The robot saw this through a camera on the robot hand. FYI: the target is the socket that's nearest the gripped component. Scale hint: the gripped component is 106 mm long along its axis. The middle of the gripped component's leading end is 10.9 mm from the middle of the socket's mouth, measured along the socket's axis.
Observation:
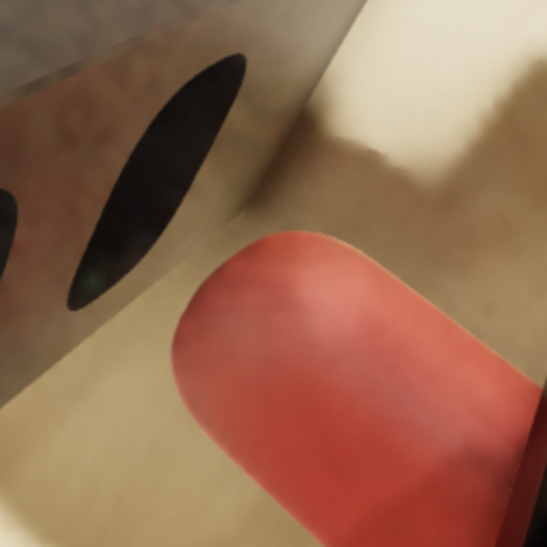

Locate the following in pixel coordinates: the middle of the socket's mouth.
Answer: [154, 190]
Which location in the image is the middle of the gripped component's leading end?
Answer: [207, 283]
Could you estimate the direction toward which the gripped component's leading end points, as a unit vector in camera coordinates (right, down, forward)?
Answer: [-0.76, -0.65, 0.02]
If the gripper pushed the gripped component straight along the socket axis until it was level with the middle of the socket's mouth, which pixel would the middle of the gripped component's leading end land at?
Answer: [143, 232]
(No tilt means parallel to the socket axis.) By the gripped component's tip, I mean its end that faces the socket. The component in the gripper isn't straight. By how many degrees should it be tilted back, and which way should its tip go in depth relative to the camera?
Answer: 2°, tip toward the camera
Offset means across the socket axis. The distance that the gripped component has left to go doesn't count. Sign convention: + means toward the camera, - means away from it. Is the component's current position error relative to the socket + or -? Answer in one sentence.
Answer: The error is -.
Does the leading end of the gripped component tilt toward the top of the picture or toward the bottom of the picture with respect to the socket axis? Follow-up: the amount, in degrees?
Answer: Up, 2°
